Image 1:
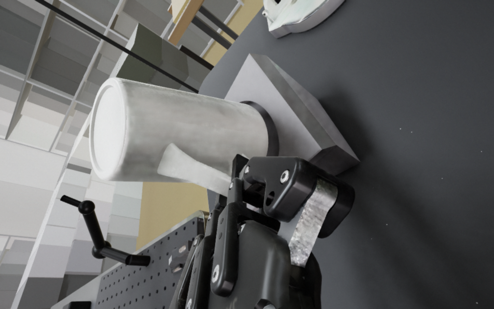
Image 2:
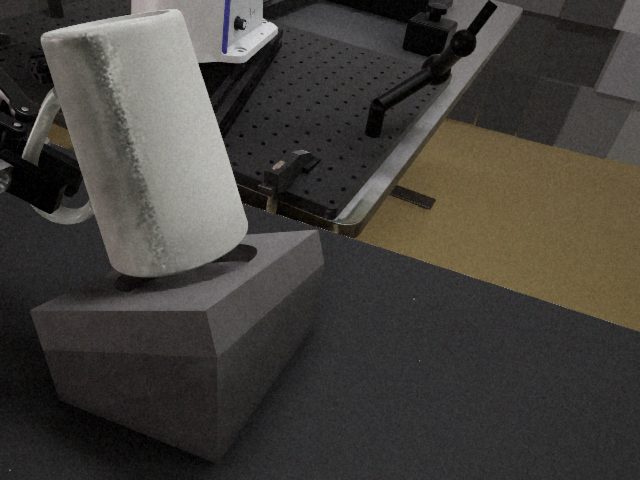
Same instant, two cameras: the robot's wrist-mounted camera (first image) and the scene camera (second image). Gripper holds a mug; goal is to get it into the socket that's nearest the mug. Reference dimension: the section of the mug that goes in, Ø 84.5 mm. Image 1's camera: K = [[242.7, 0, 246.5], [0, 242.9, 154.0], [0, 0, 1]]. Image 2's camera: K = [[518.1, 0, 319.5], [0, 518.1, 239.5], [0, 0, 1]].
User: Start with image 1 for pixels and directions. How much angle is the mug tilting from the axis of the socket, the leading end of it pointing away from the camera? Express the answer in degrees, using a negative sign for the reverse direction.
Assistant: 7.6
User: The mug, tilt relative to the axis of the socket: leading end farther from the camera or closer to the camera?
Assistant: Farther
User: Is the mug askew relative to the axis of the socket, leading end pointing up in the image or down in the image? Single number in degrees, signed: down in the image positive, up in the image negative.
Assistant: 12.3
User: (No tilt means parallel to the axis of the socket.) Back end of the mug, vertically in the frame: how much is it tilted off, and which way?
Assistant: 12.3°, up
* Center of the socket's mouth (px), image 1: (248,141)
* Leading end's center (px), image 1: (236,143)
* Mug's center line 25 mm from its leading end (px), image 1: (218,141)
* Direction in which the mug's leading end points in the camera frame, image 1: [0.67, 0.05, 0.74]
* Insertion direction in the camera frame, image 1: [0.74, -0.18, 0.65]
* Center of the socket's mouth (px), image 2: (187,265)
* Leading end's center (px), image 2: (180,240)
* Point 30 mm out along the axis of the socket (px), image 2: (175,219)
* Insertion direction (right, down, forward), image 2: [0.17, 0.95, 0.25]
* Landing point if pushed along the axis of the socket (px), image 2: (187,265)
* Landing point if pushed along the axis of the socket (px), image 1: (248,141)
